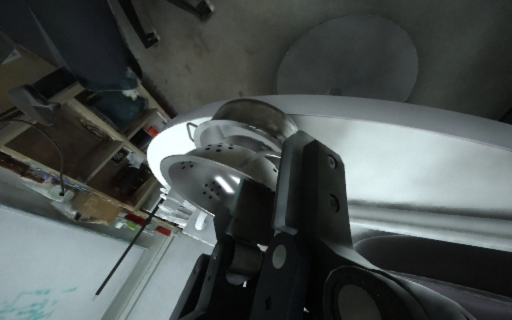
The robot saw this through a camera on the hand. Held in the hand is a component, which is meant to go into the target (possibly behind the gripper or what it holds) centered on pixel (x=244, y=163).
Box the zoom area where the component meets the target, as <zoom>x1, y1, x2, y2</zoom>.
<zoom>160, 20, 400, 260</zoom>
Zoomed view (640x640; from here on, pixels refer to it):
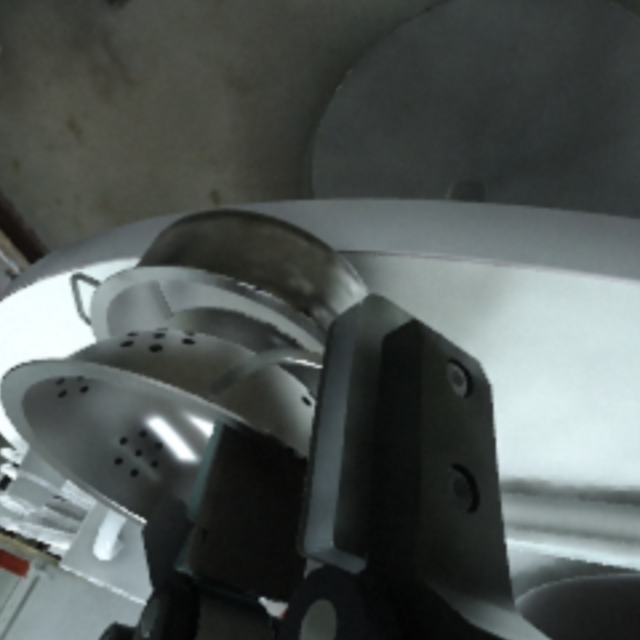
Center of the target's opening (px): (225, 382)
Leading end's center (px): (242, 377)
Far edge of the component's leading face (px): (223, 416)
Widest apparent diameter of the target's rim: 275 px
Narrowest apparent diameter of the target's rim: 133 px
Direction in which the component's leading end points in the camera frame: [0.35, -0.75, 0.56]
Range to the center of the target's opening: 15.5 cm
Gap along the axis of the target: 5 mm
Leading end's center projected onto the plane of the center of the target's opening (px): (248, 365)
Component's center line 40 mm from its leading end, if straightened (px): (186, 500)

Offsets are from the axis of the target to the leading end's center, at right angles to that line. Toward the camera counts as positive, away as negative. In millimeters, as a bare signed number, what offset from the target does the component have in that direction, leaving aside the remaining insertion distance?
17

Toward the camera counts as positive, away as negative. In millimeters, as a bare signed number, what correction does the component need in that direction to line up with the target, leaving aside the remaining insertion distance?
-17

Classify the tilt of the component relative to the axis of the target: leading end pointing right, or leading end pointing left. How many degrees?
Right, 1 degree

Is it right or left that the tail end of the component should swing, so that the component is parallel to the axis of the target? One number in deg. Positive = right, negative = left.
1

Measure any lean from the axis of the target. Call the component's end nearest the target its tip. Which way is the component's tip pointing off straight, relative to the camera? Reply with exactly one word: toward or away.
away

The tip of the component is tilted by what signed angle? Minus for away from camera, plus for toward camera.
-3°
